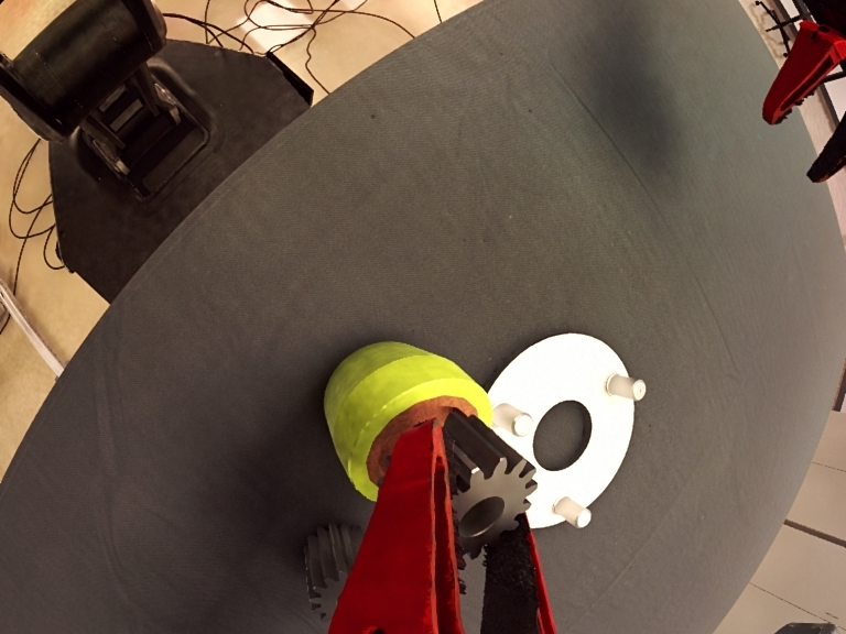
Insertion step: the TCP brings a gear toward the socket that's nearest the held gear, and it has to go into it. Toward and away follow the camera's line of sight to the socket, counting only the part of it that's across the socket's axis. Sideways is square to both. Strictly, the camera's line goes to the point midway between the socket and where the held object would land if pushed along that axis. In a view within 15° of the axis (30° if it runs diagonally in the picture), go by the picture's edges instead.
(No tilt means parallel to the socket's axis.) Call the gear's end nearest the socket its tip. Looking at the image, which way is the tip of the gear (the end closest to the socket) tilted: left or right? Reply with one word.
left

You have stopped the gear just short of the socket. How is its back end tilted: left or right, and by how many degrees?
Right, 2°

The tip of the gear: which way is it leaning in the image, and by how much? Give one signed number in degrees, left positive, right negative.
2°

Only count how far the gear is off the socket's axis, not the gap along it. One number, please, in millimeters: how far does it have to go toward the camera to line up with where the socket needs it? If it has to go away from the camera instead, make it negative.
-24.6 mm

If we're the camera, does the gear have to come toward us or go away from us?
away from us

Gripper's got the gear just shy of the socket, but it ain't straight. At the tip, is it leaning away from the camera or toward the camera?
Away

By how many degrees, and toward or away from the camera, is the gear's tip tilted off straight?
5 degrees, away from the camera.

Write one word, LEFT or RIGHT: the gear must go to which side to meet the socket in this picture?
RIGHT

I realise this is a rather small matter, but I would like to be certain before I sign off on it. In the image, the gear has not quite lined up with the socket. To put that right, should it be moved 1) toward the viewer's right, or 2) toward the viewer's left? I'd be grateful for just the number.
1
